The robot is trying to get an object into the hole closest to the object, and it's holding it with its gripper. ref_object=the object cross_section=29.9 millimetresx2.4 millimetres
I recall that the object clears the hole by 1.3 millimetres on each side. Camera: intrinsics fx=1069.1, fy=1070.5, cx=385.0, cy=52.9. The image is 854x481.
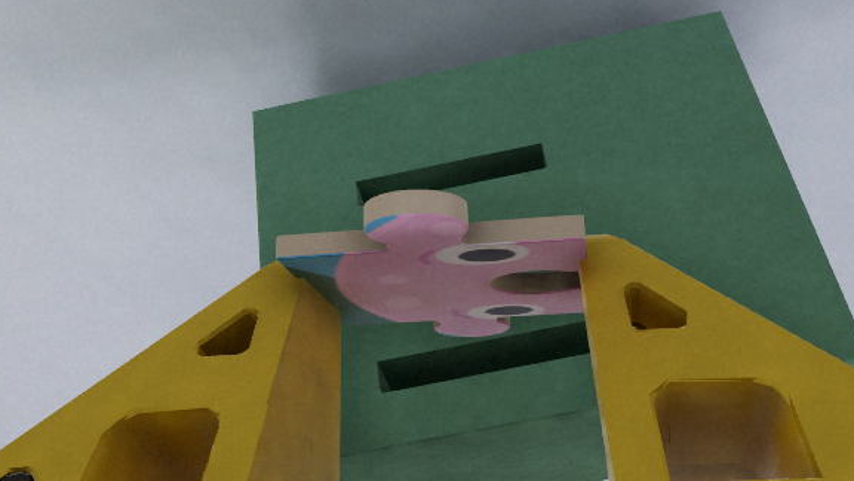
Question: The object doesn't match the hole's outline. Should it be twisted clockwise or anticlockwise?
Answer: anticlockwise
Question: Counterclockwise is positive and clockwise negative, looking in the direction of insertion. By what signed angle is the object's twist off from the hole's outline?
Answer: -9°
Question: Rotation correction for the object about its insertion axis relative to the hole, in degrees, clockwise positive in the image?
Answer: -9
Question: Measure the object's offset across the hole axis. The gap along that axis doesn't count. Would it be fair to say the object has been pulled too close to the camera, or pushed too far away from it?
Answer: pulled
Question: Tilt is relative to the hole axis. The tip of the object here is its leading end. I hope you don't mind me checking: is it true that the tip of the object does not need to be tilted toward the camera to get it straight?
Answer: No
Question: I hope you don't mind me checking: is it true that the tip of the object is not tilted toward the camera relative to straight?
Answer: Yes
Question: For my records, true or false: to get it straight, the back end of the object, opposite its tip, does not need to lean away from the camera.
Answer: False
